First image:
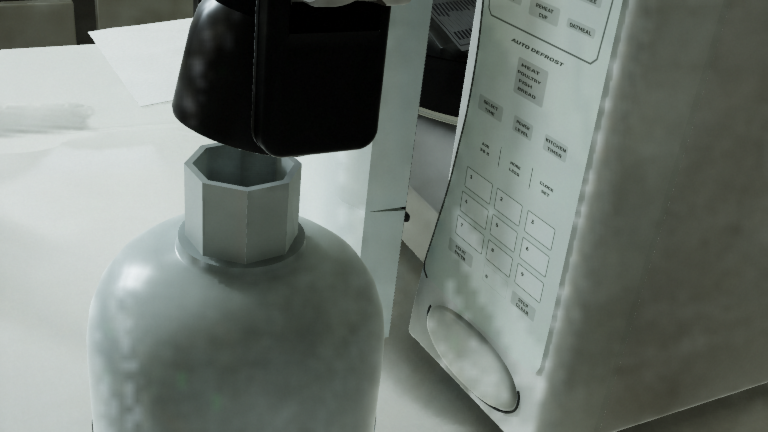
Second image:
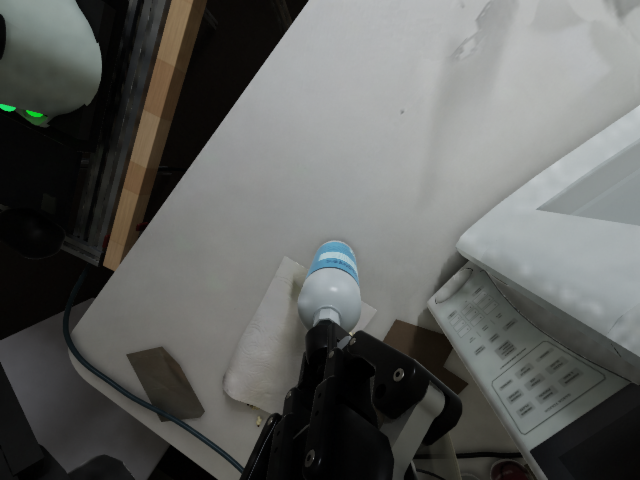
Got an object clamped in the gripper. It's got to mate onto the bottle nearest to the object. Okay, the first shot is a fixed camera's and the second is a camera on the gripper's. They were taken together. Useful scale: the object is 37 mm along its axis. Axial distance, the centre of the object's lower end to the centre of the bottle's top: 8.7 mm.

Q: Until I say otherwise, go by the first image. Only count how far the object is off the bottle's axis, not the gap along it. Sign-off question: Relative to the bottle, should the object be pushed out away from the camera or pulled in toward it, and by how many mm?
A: Out away from the camera, 3.4 mm

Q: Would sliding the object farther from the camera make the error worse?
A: No

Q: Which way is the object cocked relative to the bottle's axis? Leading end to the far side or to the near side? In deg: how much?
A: 8° to the near side

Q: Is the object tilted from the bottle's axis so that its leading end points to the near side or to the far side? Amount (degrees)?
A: 8° to the near side
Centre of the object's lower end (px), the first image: (244, 129)
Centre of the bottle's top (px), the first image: (243, 163)
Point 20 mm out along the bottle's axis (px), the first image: (246, 65)
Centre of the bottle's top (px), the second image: (326, 329)
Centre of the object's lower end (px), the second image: (321, 337)
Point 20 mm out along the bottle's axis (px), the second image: (324, 345)
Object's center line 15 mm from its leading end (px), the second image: (324, 352)
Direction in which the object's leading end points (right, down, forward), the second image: [-0.13, -0.36, 0.92]
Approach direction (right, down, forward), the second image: [0.10, -0.23, 0.97]
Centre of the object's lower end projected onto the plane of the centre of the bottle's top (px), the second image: (322, 331)
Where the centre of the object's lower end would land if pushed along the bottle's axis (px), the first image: (243, 171)

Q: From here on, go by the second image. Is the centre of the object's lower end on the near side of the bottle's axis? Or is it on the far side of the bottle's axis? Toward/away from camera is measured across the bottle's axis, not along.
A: Far side
